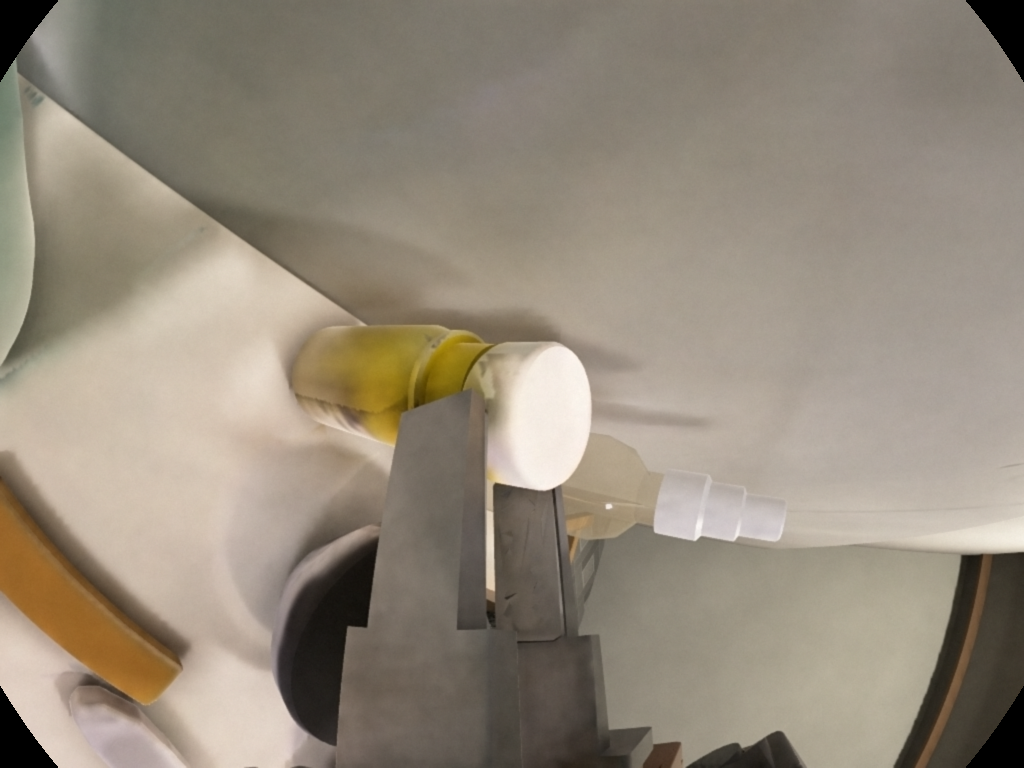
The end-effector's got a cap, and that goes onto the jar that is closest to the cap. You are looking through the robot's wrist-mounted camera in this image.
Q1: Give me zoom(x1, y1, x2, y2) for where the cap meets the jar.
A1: zoom(400, 260, 670, 530)
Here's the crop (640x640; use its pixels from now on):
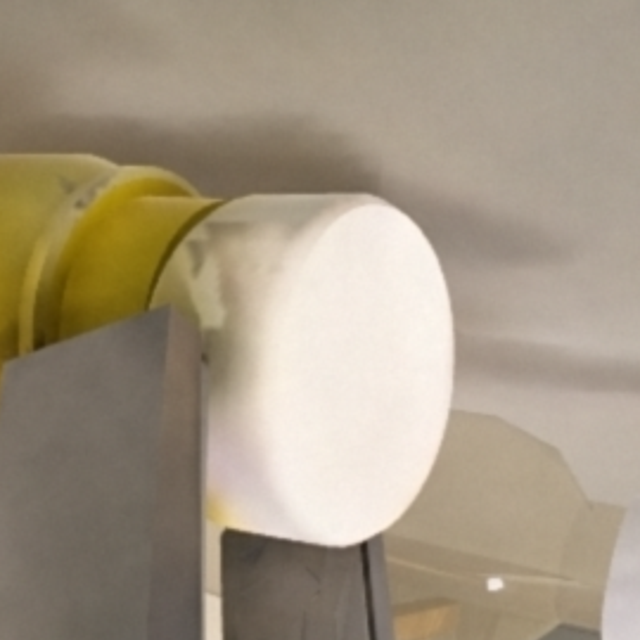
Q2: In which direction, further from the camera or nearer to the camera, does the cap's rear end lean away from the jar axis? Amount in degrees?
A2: Nearer, 5°
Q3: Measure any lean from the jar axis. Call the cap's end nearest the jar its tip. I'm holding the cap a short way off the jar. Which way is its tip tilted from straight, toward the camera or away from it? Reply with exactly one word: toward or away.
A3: away
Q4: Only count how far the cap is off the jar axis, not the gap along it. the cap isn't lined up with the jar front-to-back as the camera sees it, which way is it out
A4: forward, toward the camera
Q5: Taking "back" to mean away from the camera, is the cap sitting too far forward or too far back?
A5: too far forward
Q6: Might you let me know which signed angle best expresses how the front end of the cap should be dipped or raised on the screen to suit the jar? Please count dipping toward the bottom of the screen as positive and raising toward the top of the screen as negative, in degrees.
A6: -3°
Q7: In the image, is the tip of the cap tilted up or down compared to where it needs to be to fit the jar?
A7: down
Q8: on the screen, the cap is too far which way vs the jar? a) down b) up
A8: a
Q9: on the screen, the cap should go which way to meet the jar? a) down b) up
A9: b
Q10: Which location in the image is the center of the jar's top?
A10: (226, 329)
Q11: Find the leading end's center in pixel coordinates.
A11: (252, 362)
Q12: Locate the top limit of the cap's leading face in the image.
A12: (268, 199)
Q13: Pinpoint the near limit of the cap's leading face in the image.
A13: (134, 347)
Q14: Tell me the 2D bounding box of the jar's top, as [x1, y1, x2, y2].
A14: [141, 199, 295, 457]
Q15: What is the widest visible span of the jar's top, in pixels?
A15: 259 px
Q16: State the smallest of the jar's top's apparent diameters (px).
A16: 151 px
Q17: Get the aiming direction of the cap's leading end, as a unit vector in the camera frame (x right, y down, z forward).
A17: [-0.79, -0.02, 0.62]
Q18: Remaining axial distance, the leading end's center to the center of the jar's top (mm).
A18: 5.2 mm
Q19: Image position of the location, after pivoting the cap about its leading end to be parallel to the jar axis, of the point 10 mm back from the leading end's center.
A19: (344, 376)
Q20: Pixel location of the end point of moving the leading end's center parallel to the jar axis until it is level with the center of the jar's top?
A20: (208, 355)
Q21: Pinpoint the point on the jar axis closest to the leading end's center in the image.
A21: (270, 335)
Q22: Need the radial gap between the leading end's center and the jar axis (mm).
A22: 3.6 mm
